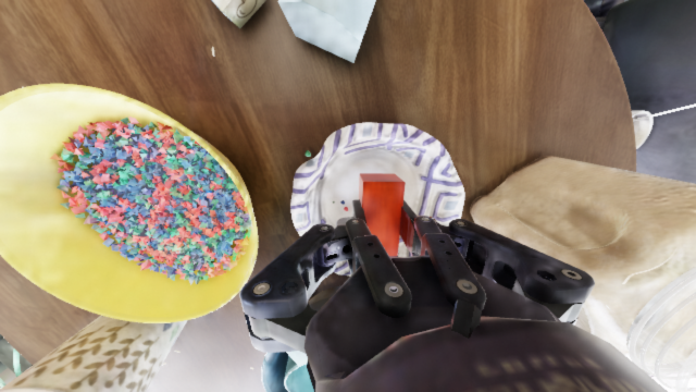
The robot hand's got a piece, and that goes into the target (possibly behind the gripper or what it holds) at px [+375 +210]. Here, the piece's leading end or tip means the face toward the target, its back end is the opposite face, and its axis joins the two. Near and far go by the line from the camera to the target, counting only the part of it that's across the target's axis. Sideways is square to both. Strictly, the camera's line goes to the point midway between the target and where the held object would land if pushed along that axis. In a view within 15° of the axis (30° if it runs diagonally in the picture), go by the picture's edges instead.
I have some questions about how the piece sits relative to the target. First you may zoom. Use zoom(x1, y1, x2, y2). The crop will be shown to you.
zoom(210, 60, 450, 300)
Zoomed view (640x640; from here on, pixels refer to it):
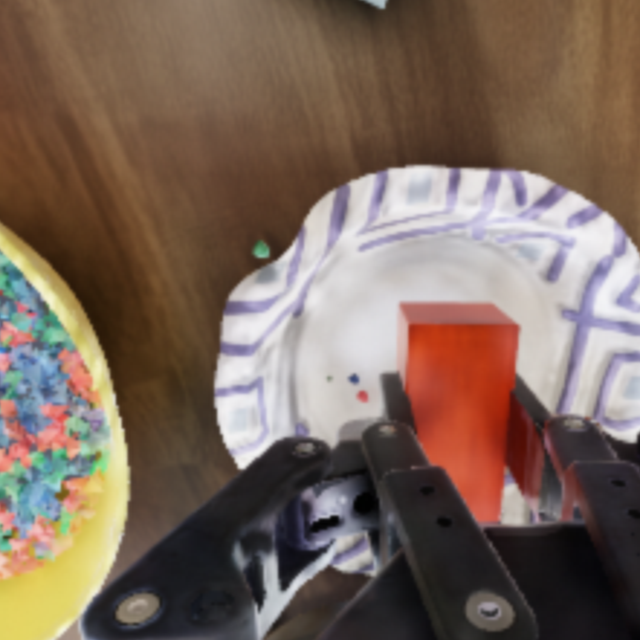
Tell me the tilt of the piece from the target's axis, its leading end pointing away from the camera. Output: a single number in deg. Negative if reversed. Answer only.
+3
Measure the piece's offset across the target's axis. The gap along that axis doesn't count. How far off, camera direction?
5.6 mm too close to the camera.
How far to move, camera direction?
5.6 mm away from the camera.
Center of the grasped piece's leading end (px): (440, 392)
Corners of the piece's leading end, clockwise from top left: (397, 301), (493, 301), (478, 474), (392, 475)
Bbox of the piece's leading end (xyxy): [392, 301, 493, 475]
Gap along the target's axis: 5.5 mm
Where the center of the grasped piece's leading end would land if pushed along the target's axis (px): (437, 385)
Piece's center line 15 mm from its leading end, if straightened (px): (449, 413)
